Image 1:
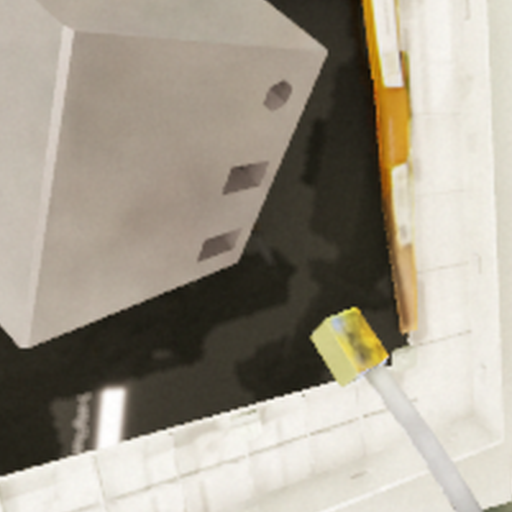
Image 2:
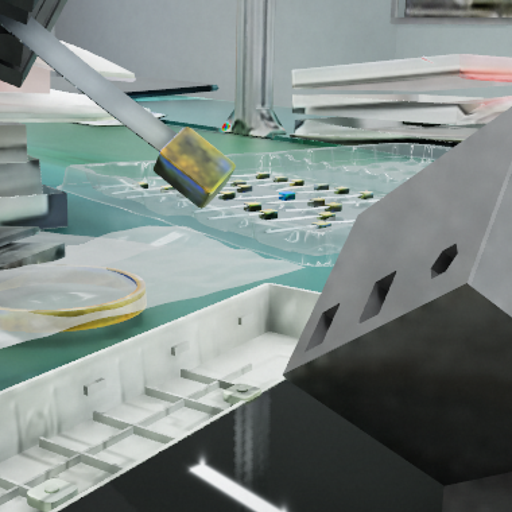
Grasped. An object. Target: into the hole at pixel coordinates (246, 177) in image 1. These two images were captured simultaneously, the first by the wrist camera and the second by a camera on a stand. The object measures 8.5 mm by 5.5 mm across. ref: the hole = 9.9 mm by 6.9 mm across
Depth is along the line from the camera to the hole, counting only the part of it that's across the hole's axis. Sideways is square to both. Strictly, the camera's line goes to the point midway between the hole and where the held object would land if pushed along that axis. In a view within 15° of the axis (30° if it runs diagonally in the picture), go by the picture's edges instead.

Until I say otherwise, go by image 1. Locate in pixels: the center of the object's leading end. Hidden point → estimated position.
[333, 320]
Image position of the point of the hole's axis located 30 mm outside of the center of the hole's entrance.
[355, 276]
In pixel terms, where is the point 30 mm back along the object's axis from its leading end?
[425, 466]
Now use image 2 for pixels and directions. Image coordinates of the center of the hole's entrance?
[377, 297]
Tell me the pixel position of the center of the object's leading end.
[220, 188]
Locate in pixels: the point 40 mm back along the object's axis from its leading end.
[41, 43]
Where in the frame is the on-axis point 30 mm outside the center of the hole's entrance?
[239, 196]
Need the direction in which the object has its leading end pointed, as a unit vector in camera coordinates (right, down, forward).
[0.78, 0.63, 0.02]
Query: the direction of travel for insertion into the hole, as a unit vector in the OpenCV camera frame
[0.79, 0.56, 0.25]
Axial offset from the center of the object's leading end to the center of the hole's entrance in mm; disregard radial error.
32.4 mm
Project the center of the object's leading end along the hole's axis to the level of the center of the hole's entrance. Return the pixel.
[362, 291]
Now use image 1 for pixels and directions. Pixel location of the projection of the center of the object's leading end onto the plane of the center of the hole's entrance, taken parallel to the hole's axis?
[217, 210]
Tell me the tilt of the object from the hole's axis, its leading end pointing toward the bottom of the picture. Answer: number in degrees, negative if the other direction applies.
-14
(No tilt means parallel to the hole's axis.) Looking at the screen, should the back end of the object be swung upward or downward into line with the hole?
upward
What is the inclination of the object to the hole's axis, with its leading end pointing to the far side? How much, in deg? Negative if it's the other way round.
+1
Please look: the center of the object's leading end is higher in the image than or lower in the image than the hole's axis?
lower
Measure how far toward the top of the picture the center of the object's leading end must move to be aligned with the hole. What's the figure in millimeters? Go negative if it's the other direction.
+8.5
